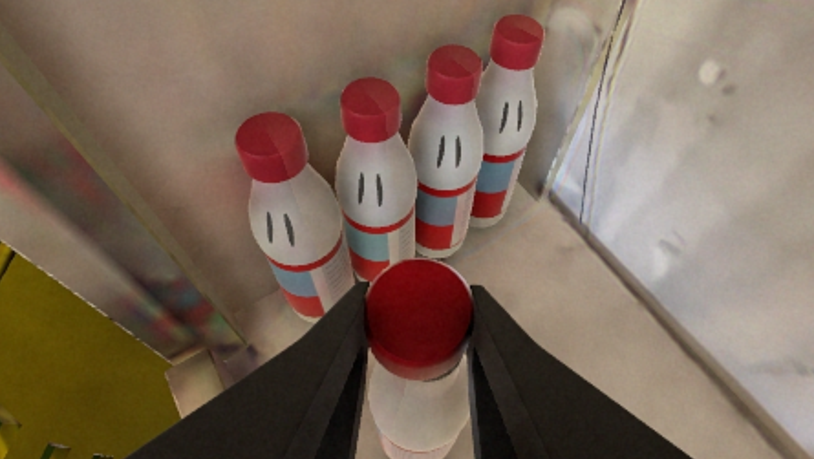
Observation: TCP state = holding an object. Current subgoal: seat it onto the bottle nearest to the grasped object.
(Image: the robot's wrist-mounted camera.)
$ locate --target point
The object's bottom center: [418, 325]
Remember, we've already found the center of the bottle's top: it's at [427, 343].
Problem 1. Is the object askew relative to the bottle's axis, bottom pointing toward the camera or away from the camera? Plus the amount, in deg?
Away, 5°

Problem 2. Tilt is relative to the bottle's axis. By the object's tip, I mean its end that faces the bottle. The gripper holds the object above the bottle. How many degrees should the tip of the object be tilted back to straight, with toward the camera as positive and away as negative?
+5°

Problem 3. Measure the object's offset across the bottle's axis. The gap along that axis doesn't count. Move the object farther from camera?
Yes

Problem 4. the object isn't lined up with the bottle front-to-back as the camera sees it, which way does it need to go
back, away from the camera

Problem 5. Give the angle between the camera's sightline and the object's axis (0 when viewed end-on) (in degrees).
15°

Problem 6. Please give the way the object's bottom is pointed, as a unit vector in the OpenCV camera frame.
[-0.05, 0.49, 0.87]

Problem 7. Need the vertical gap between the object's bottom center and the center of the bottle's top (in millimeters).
25 mm

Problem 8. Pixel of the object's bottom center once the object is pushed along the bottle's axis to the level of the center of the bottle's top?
[416, 356]

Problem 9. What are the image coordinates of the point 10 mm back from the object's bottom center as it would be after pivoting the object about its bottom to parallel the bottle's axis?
[420, 309]
